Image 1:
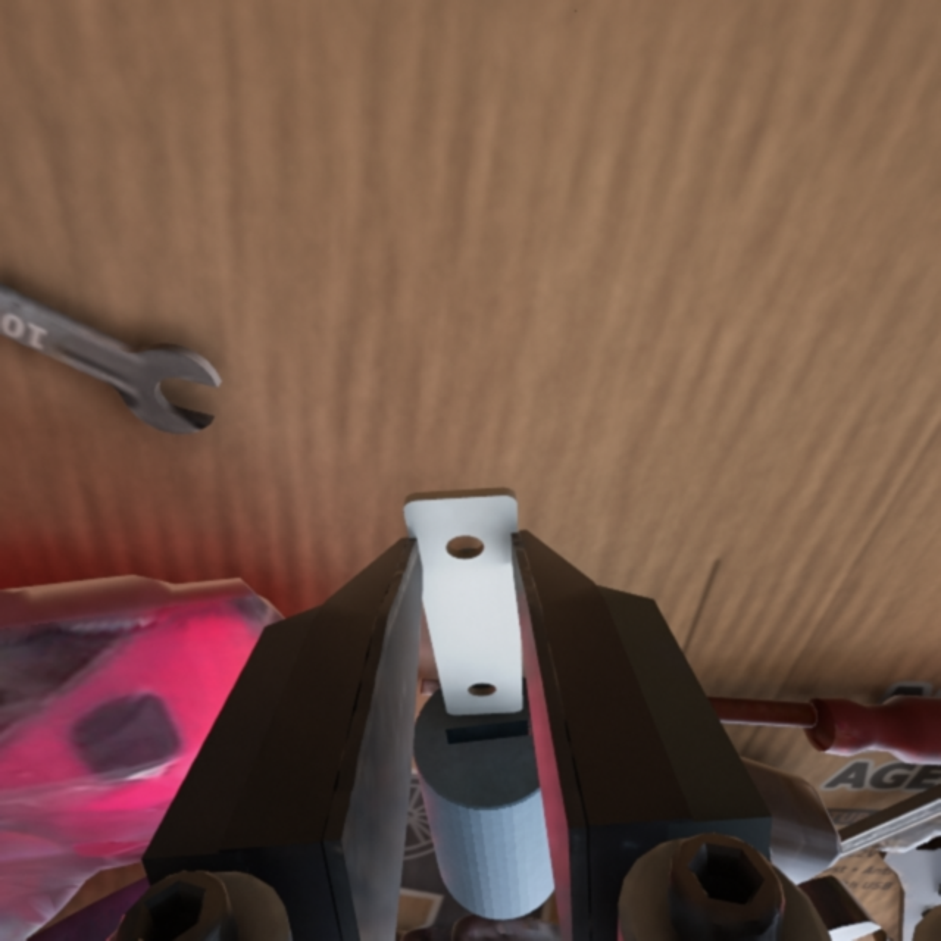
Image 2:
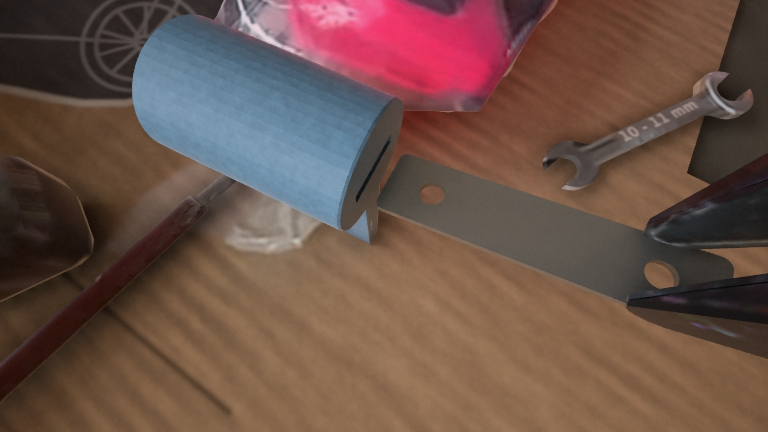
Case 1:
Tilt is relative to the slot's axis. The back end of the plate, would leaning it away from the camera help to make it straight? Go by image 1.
Yes
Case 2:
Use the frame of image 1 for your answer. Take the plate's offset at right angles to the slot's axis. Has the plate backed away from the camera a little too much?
Yes
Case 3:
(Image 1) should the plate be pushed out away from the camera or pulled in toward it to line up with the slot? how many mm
pulled in toward the camera, 2.7 mm
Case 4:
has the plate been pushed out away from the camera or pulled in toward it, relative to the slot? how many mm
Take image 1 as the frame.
pushed out away from the camera, 2.7 mm
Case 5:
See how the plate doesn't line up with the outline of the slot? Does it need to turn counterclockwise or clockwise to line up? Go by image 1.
counterclockwise
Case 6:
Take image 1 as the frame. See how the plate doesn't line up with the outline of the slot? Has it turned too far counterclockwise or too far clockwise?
clockwise
